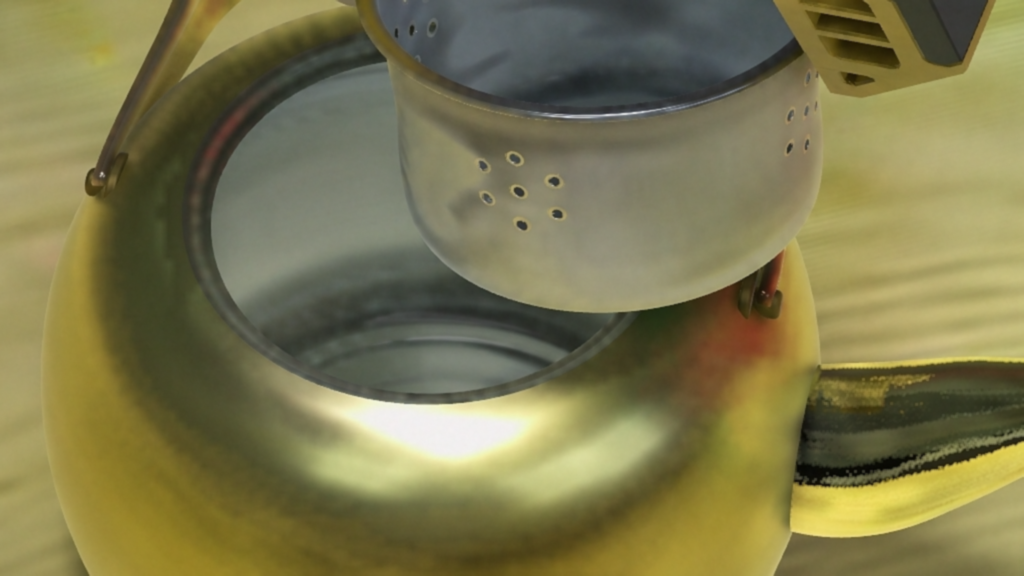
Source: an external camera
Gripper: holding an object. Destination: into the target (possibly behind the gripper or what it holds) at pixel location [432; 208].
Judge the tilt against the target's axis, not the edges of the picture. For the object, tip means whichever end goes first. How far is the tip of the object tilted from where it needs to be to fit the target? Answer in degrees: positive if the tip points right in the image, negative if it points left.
+4.4°

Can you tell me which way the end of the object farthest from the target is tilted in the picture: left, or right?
Left

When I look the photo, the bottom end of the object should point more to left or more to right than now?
left

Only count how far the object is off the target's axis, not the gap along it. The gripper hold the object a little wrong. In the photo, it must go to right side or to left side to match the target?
Left side

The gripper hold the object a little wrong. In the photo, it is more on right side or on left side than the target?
Right side

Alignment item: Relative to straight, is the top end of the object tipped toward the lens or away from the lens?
The top end is tipped 11.9° away from the lens.

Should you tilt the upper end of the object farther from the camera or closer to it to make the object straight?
closer

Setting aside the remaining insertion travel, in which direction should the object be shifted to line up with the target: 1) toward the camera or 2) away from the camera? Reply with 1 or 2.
2

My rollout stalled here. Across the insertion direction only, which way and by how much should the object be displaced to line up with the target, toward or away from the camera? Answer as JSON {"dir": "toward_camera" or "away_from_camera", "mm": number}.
{"dir": "away_from_camera", "mm": 10.7}
